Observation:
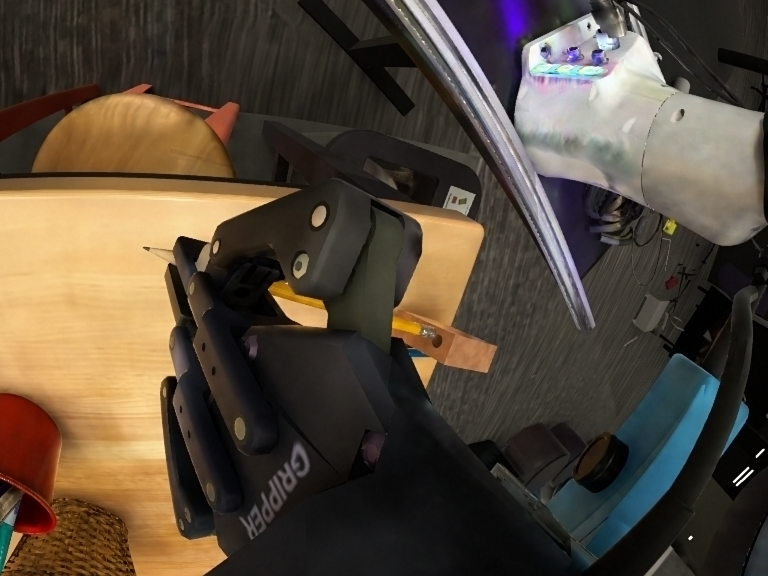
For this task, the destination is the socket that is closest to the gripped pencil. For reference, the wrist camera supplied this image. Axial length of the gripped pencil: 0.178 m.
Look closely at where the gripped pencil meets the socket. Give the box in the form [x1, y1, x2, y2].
[380, 290, 480, 390]
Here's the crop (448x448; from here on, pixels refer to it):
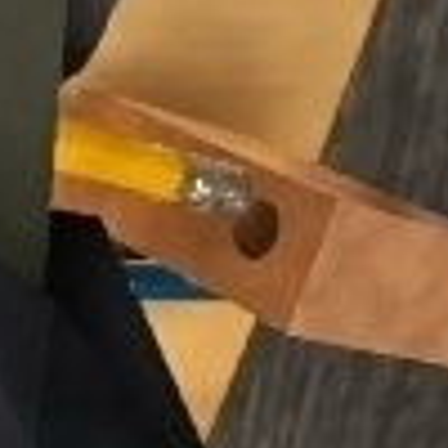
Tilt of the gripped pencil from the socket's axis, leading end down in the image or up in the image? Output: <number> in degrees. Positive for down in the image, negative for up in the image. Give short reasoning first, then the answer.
Leading end at (231, 192)
20 mm back along its center line: (138, 167)
If it were straight, that would be at (131, 165)
The difference has a component of 0.4 px down in the image
At about 7.21 px/mm, that's 0.4 / 7.21 = 0.1 mm
Its rear end leans asin(0.1 / 20) = 0° that way
Answer: 0
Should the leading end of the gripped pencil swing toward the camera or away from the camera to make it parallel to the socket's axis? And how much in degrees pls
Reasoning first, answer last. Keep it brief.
If it were straight, the gripped pencil would be seen about 46° from end-on
It's seen about 42° from end-on
Its rear end leans 46 - 42 = 4° toward the camera, so its leading end points away from the camera
Answer: 4° toward
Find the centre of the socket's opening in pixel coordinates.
(256, 229)
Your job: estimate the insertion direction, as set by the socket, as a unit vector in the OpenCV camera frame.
[0.78, 0.27, 0.57]
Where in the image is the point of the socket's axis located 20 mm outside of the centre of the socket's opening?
(161, 204)
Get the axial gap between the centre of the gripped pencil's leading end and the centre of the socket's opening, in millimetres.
10.0
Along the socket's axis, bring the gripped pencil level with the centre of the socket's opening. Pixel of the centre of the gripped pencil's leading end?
(278, 205)
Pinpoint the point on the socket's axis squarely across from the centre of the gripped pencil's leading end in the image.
(210, 217)
